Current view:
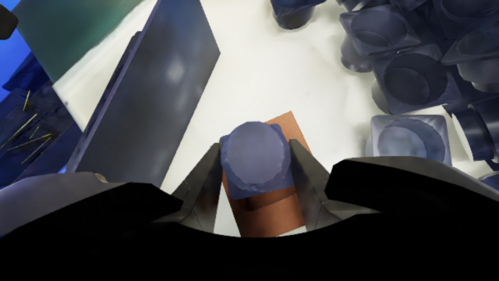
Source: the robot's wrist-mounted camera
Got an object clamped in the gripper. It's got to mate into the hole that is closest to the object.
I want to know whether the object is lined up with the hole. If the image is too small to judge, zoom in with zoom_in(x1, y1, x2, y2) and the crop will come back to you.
zoom_in(180, 90, 340, 250)
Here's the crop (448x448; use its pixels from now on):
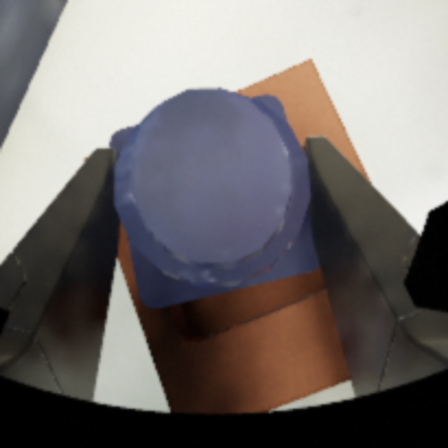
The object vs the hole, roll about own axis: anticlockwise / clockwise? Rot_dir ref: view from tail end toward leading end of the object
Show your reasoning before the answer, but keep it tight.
Across its leading end, its midline runs from (124, 219) to (302, 177)
Matched to the hole, that would run from (128, 232) to (297, 165)
So it's rolled about 8° clockwise
=> Clockwise
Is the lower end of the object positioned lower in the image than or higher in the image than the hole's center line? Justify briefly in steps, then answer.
Leading end at (213, 198), hole at (235, 225)
Gap along the axis ≈ 6.0 mm
Pushed straight in, it lands at (217, 201)
Its miss has a component of 24.9 px toward the top of the picture
Scale that way ≈ 4.11 px/mm
Offset = 24.9 / 4.11 = 6.1 mm
=> Higher
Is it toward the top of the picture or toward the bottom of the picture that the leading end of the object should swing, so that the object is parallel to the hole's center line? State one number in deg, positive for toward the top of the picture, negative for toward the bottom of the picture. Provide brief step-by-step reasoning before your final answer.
Leading end at (213, 198)
20 mm back along its center line: (211, 181)
If it were straight, that would be at (198, 187)
The difference has a component of 5.7 px toward the top of the picture
At about 4.88 px/mm, that's 5.7 / 4.88 = 1.2 mm
Its tail end leans asin(1.2 / 20) = 3° that way, so its leading end points toward the bottom of the picture
=> 3
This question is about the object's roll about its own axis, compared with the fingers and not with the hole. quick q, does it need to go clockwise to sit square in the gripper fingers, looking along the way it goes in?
yes
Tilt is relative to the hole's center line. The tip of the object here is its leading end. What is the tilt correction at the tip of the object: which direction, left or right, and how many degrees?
Right, 7°
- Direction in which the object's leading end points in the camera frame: [0.06, 0.26, 0.96]
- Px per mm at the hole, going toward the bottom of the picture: 4.2
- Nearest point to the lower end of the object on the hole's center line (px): (231, 224)
